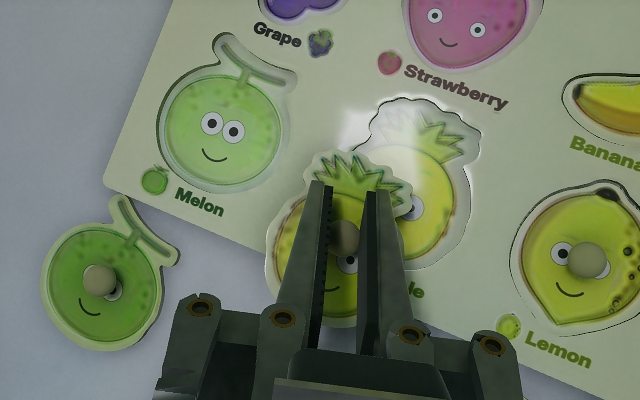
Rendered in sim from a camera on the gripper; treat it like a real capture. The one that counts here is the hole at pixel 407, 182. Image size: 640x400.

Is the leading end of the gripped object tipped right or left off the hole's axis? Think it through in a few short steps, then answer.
Leading end at (339, 237)
10 mm back along its center line: (341, 234)
If it were straight, that would be at (336, 236)
The difference has a component of 5.6 px right
At about 2.89 px/mm, that's 5.6 / 2.89 = 1.9 mm
Its tail end leans asin(1.9 / 10) = 11° that way, so its leading end points left
Answer: left
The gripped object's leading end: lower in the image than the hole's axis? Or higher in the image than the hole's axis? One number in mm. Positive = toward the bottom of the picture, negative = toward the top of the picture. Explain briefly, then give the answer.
Leading end at (339, 237), hole at (407, 182)
Gap along the axis ≈ 10.9 mm
Pushed straight in, it lands at (343, 237)
Its miss has a component of 54.0 px toward the bottom of the picture
Scale that way ≈ 2.67 px/mm
Offset = 54.0 / 2.67 = 20.2 mm
Answer: 20.2
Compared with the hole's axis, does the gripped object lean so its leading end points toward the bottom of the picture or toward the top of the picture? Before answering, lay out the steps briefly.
Leading end at (339, 237)
10 mm back along its center line: (341, 234)
If it were straight, that would be at (336, 236)
The difference has a component of 2.7 px toward the top of the picture
At about 2.92 px/mm, that's 2.7 / 2.92 = 0.9 mm
Its tail end leans asin(0.9 / 10) = 5° that way, so its leading end points toward the bottom of the picture
Answer: down
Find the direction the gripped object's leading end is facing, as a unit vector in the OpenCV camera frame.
[-0.04, 0.16, 0.99]
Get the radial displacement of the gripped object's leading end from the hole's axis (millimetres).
31.5 mm
